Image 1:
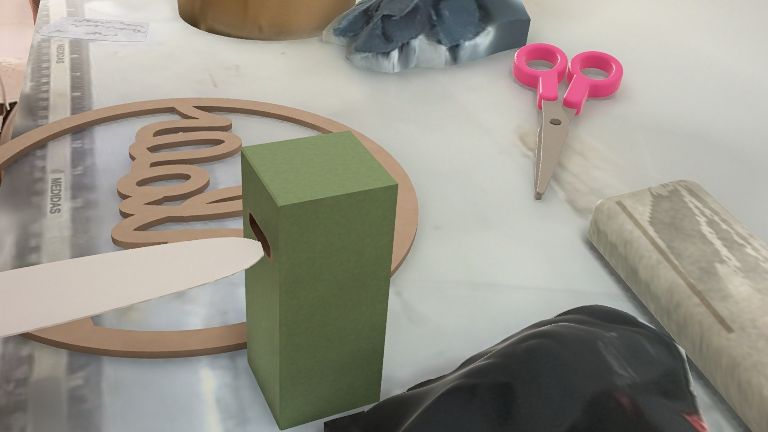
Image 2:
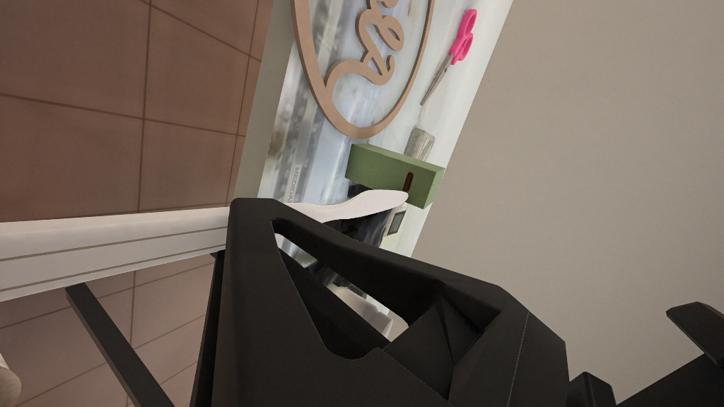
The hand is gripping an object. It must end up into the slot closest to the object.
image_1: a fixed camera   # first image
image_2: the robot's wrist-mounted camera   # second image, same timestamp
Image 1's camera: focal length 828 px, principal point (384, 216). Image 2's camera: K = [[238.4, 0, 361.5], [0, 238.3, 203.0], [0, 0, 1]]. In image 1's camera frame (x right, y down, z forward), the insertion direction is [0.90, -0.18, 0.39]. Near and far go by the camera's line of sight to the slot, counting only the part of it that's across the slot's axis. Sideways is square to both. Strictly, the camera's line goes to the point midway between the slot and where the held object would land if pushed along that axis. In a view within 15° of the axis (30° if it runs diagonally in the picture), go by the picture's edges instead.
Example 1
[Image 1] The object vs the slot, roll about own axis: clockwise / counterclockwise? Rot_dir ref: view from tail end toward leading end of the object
clockwise
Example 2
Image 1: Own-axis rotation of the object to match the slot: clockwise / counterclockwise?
counterclockwise
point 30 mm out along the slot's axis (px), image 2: (392, 189)
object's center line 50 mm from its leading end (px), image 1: (52, 293)
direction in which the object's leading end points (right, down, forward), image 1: [0.95, -0.20, 0.25]
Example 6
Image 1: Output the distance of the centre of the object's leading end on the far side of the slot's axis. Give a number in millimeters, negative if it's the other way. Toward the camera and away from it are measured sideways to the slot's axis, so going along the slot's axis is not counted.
-11.2
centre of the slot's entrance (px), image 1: (259, 234)
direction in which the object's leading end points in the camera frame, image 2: [0.55, -0.07, 0.83]
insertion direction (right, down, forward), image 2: [0.50, -0.21, 0.84]
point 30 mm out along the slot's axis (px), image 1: (143, 257)
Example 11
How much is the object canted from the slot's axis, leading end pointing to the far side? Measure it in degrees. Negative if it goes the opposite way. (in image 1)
-9
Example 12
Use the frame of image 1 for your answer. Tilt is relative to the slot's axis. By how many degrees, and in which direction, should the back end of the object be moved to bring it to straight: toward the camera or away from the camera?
9°, toward the camera
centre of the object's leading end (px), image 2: (406, 198)
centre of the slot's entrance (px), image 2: (407, 183)
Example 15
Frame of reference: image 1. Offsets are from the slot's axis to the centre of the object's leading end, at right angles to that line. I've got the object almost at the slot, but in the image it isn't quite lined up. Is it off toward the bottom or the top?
bottom
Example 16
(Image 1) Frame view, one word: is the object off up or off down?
down
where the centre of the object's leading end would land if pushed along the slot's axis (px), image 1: (273, 246)
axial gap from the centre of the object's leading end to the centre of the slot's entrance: 2.9 mm
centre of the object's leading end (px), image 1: (262, 248)
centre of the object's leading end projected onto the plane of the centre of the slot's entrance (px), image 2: (407, 197)
